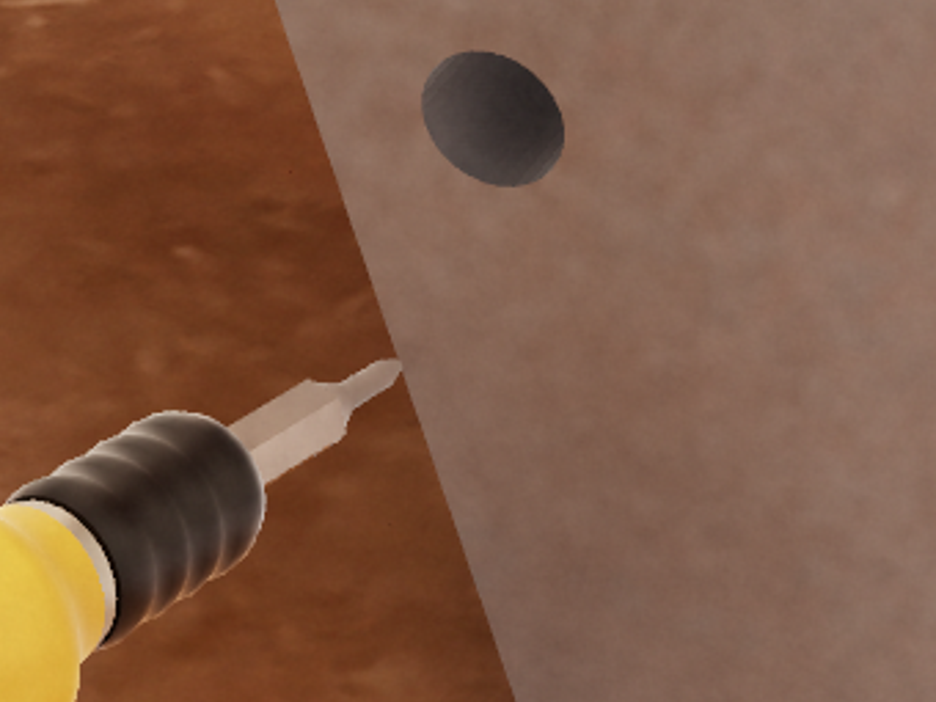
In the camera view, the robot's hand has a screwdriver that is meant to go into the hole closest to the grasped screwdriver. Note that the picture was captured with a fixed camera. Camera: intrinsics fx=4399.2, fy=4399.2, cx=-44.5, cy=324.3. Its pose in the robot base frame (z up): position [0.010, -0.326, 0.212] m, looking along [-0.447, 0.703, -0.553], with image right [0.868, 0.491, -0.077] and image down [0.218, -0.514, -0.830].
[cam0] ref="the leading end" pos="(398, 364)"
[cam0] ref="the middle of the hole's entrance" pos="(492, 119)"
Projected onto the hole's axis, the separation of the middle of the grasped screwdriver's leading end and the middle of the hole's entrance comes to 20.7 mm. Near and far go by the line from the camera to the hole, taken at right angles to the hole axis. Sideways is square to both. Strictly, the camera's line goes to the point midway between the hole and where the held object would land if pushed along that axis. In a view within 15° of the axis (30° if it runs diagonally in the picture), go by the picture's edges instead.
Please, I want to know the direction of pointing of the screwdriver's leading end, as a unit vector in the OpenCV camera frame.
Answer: [0.62, -0.33, 0.71]
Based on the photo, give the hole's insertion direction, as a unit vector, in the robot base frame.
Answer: [0.00, 1.00, 0.00]
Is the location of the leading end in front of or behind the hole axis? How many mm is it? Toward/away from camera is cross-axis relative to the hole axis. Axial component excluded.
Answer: Behind, 3 mm
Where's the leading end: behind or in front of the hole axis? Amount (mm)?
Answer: Behind, 3 mm
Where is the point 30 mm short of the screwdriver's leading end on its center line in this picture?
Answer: (105, 543)
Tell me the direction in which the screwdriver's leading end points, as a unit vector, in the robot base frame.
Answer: [0.15, 0.97, -0.16]
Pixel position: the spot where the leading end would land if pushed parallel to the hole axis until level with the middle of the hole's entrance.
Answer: (533, 197)
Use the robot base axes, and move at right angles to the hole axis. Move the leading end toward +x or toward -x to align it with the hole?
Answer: -x
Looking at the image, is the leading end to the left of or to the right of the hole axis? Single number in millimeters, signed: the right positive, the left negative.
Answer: +5
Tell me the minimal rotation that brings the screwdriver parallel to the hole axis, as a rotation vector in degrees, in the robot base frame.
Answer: [10, 0, 9]
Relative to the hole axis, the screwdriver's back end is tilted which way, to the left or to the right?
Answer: Left
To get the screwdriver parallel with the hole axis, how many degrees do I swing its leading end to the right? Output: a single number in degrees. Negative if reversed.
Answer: -13
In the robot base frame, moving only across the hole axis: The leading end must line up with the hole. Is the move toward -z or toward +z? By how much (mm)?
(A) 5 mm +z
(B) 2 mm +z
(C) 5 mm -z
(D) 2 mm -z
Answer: A
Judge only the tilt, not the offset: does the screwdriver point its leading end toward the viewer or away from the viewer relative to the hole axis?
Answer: Away
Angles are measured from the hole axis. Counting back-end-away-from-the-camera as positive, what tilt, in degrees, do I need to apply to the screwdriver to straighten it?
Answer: 3 degrees
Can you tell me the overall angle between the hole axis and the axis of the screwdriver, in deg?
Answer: 13°
